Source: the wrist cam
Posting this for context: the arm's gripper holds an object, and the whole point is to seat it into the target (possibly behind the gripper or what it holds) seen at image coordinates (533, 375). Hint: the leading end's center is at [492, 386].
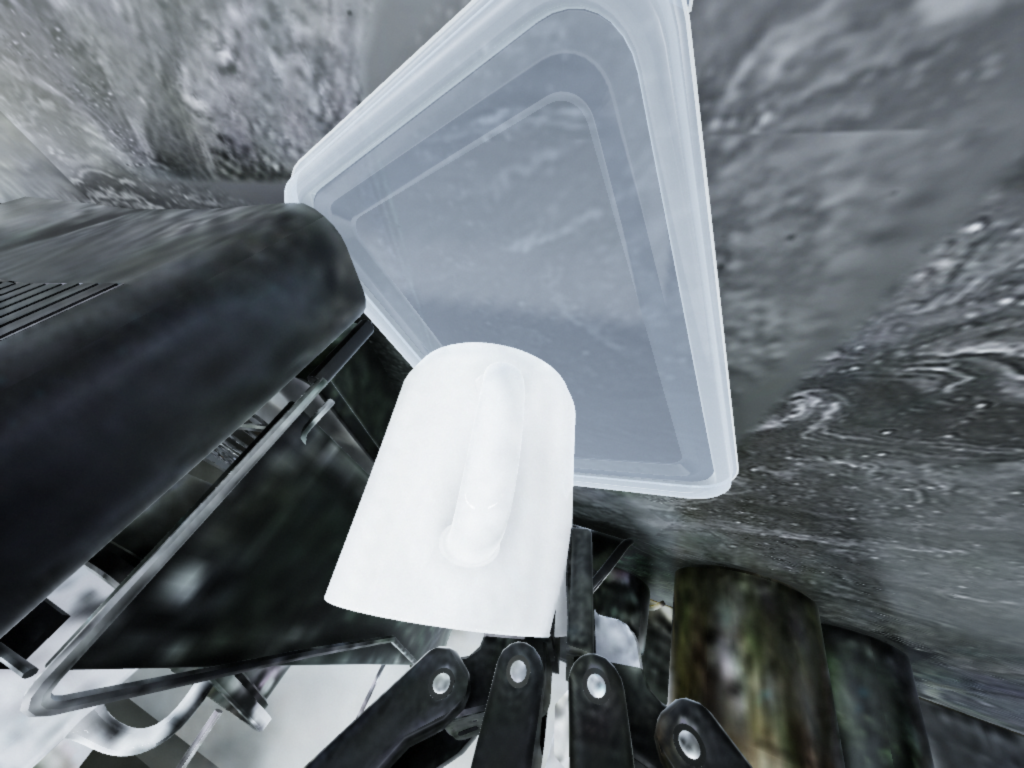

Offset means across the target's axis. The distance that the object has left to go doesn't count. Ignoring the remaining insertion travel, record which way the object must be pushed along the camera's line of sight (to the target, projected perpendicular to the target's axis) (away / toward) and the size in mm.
Toward, 7.7 mm
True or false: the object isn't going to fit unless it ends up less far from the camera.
True
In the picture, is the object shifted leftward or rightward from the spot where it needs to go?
It's shifted leftward.
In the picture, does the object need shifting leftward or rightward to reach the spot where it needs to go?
It needs shifting rightward.
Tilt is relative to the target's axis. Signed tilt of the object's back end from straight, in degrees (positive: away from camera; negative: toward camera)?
+4°
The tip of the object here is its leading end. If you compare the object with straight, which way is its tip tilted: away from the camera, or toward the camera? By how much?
Toward the camera, 4 degrees
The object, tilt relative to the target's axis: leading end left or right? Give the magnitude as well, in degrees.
left, 14°
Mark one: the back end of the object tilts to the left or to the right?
right
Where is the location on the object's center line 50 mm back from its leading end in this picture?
[473, 495]
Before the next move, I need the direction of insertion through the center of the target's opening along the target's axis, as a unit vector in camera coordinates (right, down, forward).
[0.34, -0.74, 0.58]
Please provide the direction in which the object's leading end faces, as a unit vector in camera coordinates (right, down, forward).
[0.12, -0.85, 0.51]
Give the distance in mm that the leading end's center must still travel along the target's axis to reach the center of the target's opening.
10.2 mm
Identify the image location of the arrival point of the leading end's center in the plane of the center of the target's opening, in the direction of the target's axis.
[500, 371]
